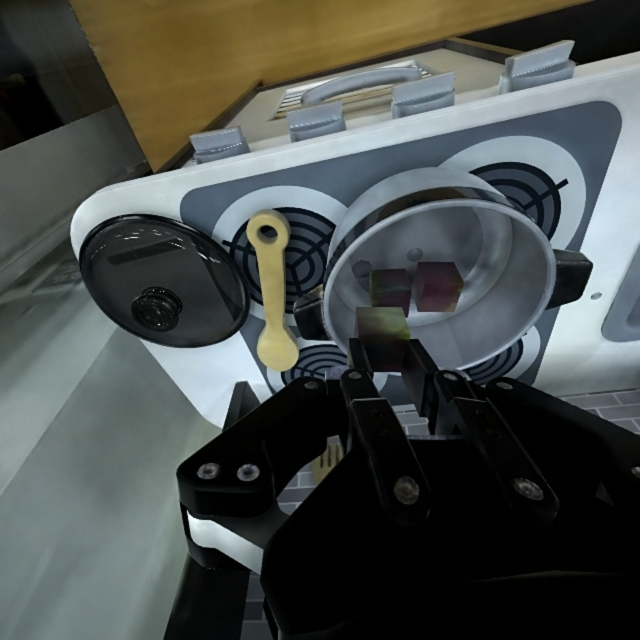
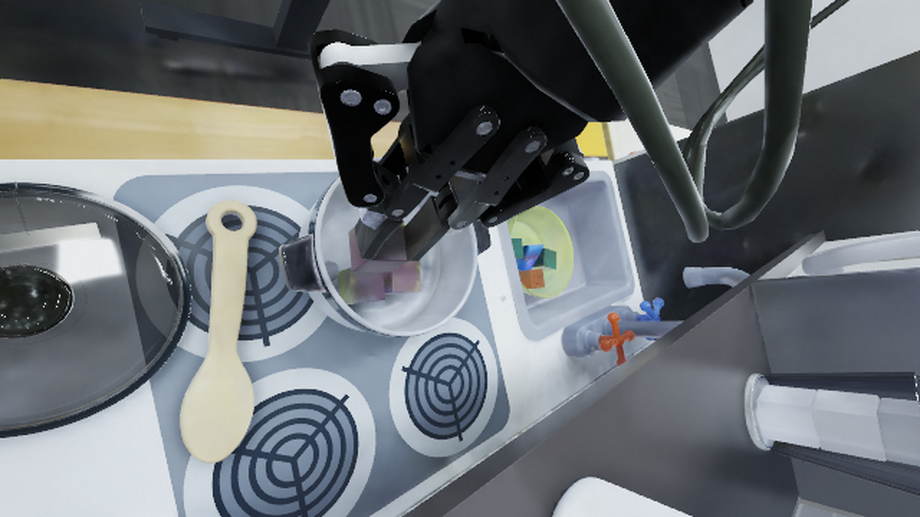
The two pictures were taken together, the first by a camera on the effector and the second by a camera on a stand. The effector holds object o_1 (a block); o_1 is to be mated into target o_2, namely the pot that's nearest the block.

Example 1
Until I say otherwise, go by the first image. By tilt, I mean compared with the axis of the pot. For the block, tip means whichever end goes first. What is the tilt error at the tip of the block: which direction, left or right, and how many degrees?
Left, 2°

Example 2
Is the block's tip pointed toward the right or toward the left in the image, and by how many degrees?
Toward the left, 2°

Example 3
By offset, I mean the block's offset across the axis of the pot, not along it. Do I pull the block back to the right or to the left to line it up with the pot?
right

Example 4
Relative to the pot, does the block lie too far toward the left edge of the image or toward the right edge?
It lies too far toward the left edge.

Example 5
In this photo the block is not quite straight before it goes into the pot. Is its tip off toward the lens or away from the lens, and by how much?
Away from the lens, 8°

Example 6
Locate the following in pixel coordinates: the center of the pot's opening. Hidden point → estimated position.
[433, 308]

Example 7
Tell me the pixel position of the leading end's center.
[376, 325]

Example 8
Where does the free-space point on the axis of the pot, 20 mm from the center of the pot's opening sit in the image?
[442, 333]

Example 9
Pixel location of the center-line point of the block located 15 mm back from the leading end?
[380, 341]

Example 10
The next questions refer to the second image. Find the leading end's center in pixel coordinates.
[369, 252]

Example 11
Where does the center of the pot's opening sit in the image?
[408, 244]

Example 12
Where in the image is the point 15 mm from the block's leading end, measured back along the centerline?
[379, 245]

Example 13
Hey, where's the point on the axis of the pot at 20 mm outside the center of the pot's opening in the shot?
[424, 238]

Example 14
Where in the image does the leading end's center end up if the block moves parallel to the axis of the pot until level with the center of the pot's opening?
[365, 253]

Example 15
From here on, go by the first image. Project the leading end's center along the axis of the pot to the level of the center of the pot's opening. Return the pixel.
[375, 318]
